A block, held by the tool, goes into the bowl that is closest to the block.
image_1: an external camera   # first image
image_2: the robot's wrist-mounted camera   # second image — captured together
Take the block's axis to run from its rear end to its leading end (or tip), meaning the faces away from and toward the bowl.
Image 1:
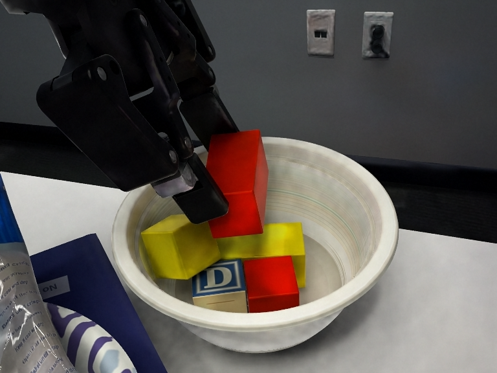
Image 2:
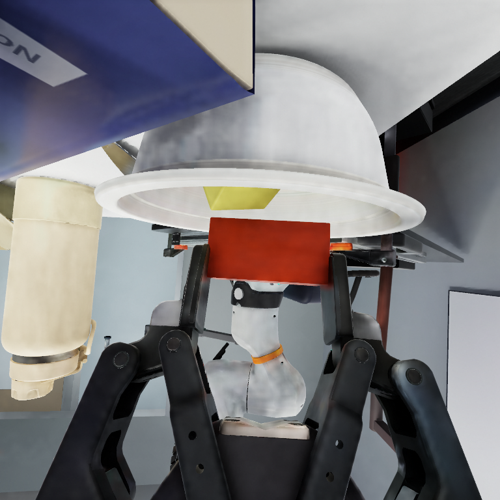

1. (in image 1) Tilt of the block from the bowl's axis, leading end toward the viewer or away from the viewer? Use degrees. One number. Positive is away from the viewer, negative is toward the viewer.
-1

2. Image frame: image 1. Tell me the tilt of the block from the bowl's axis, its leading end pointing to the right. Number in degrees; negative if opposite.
5

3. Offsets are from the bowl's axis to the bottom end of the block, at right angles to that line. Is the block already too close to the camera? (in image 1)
No

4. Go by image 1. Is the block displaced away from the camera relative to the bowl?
Yes

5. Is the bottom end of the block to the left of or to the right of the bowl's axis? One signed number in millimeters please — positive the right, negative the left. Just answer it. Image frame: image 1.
-6

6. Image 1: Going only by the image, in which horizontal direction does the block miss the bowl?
Leftward
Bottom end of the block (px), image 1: [242, 202]
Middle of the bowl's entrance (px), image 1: [253, 214]
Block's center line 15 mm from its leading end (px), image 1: [238, 181]
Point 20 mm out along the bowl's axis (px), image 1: [251, 186]
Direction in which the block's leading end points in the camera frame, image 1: [0.16, 0.78, 0.60]
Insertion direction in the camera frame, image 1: [0.06, 0.79, 0.61]
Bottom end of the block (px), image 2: [269, 225]
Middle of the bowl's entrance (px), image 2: [256, 221]
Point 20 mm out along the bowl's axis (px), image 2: [254, 257]
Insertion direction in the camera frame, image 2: [0.06, -1.00, 0.05]
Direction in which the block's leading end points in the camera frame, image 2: [0.07, -0.99, 0.15]
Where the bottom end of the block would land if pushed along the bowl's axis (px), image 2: [269, 220]
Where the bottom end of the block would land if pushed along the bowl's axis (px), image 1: [243, 206]
